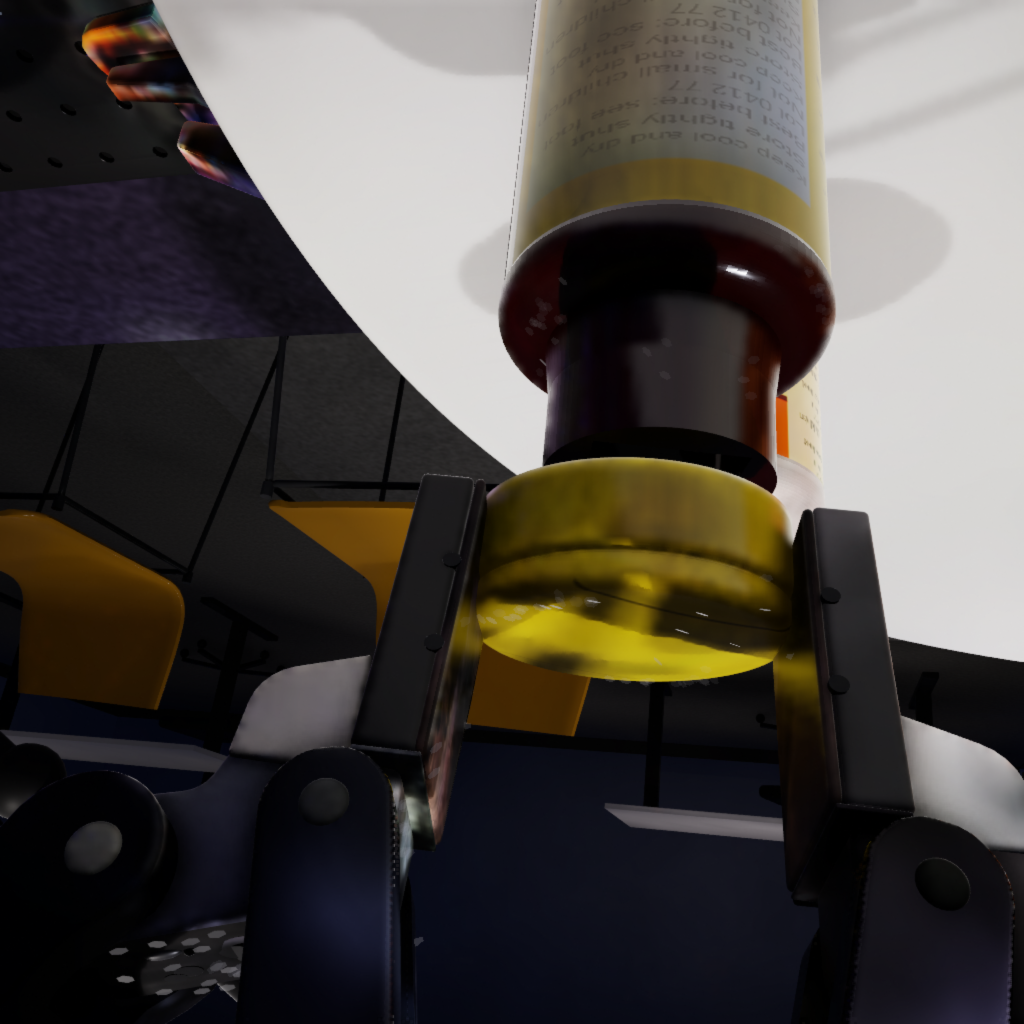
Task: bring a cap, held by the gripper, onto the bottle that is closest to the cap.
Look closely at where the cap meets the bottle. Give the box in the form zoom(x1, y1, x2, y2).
zoom(320, 260, 860, 800)
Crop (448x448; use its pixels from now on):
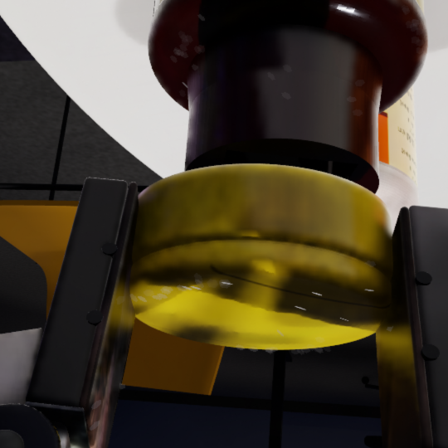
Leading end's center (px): (258, 223)
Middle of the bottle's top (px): (279, 184)
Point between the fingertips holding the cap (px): (262, 232)
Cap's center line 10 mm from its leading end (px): (256, 284)
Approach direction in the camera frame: [0.09, -0.92, 0.39]
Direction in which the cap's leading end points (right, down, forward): [0.09, -0.91, 0.41]
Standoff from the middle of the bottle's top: 10.8 mm
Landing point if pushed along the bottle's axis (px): (261, 161)
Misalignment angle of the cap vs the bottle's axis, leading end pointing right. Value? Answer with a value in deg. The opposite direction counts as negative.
0
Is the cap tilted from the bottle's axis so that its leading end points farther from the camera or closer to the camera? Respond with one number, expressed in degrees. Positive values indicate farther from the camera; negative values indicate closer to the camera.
+1
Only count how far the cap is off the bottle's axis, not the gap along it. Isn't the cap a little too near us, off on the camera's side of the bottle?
Yes
